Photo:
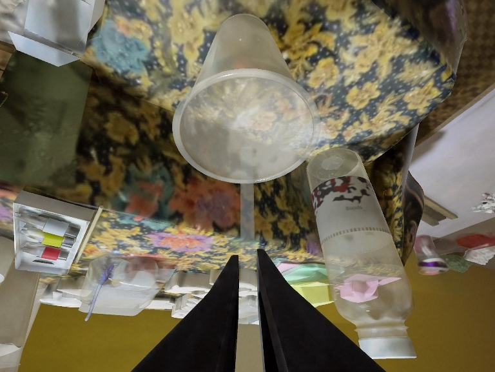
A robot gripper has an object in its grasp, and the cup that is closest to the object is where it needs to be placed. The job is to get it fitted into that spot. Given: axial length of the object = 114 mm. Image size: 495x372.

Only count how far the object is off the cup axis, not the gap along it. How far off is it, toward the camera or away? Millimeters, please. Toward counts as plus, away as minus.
-3 mm
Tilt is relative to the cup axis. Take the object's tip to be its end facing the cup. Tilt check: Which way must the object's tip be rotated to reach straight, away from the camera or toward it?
The tip must be rotated 14° away from the camera.
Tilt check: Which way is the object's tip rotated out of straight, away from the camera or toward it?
The tip is rotated 14° toward the camera.
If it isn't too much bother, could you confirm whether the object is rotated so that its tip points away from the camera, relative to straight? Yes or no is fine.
No
